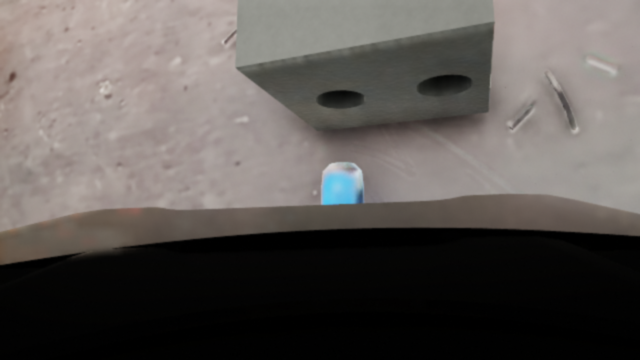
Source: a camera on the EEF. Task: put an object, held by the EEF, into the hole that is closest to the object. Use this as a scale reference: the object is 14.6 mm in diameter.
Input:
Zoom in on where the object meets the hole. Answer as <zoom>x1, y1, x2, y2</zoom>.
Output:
<zoom>270, 60, 450, 240</zoom>
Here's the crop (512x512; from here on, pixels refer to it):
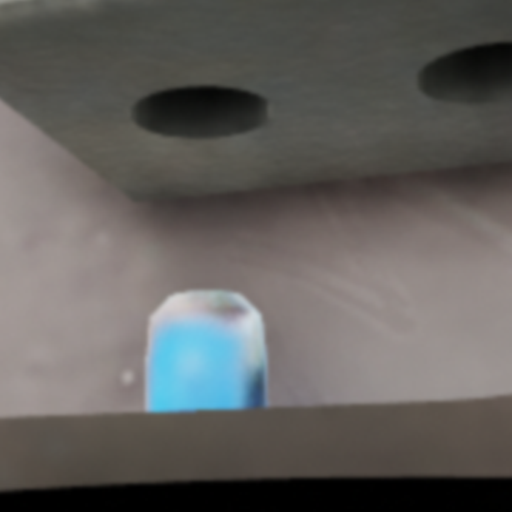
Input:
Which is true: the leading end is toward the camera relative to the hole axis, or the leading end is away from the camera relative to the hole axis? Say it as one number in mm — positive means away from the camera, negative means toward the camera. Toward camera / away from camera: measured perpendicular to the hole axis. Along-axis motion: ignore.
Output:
-2
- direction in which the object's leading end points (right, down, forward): [0.00, -0.99, 0.16]
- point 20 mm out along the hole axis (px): [202, 266]
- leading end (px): [205, 293]
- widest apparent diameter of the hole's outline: 144 px
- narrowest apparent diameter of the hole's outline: 52 px
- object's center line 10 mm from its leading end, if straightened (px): [206, 374]
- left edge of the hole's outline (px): [129, 115]
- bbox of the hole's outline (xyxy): [129, 86, 273, 138]
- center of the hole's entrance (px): [201, 113]
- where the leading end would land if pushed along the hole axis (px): [203, 107]
